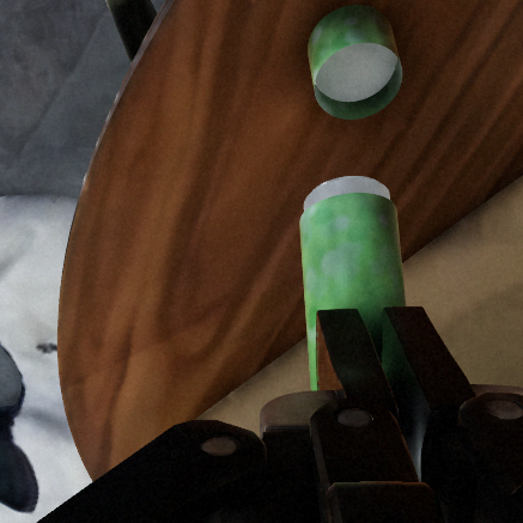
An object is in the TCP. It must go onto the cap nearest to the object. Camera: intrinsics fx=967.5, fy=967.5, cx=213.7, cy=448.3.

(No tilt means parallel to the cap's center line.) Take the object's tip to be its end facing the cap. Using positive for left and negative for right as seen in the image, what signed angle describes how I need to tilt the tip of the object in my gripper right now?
5°
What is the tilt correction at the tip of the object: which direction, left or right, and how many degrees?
Left, 5°
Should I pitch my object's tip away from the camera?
Yes.
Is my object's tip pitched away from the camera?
No.
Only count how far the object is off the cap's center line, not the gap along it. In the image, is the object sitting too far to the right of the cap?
No
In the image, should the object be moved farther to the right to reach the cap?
Yes
